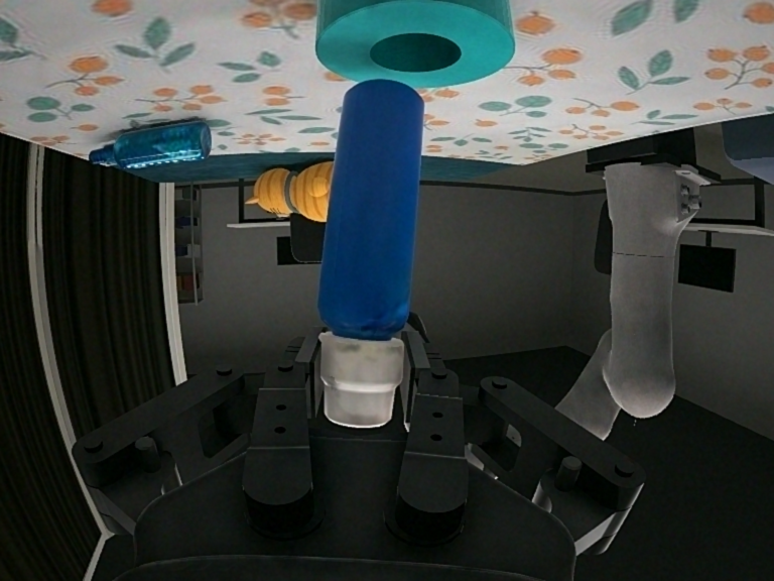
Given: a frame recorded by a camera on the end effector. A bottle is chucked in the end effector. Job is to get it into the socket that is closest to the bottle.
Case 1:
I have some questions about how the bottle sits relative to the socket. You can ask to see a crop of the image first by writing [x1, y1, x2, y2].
[150, 0, 560, 410]
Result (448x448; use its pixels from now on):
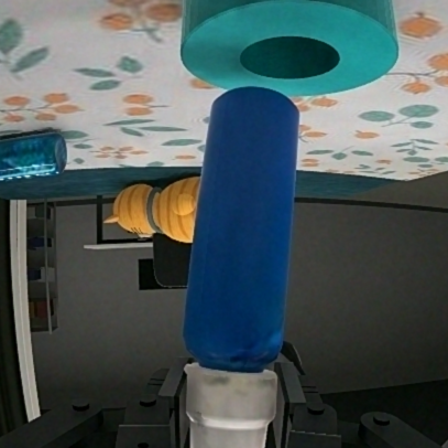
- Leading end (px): [256, 107]
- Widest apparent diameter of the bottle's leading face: 84 px
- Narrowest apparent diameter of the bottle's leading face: 42 px
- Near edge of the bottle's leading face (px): [254, 84]
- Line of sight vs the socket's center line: 63.2°
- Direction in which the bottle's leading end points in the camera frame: [0.09, -1.00, 0.03]
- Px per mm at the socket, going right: 2.4
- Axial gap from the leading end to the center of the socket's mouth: 22.3 mm
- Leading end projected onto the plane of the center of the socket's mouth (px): [255, 59]
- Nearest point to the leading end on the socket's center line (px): [291, 107]

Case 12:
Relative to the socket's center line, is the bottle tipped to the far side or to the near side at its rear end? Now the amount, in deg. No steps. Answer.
10.8° to the near side

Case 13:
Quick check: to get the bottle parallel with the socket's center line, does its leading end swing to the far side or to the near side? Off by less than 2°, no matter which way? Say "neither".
Near side

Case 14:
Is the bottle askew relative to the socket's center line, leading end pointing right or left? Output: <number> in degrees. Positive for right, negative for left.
5.2

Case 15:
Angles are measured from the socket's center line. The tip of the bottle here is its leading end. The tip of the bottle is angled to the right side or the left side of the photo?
It is angled to the right side.
